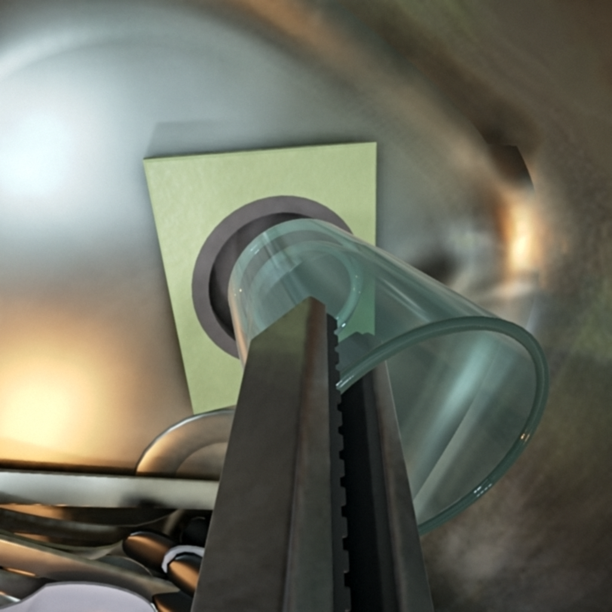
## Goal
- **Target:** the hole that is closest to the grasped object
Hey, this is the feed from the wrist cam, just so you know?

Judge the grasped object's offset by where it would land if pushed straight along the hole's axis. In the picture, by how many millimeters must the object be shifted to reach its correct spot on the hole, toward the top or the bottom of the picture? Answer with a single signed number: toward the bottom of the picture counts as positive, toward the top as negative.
+1.4 mm
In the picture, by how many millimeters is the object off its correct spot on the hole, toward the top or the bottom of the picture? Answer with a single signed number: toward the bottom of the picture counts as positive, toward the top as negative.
-1.4 mm
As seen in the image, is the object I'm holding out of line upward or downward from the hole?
upward
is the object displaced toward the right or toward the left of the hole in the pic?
toward the right
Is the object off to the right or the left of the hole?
It's off to the right.
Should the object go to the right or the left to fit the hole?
It should go to the left.
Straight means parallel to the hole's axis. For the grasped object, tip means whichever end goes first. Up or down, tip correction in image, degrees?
Down 7.6°
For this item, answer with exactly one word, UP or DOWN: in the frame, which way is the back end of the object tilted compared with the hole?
DOWN
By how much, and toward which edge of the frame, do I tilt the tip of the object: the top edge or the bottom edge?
7.6° toward the bottom edge
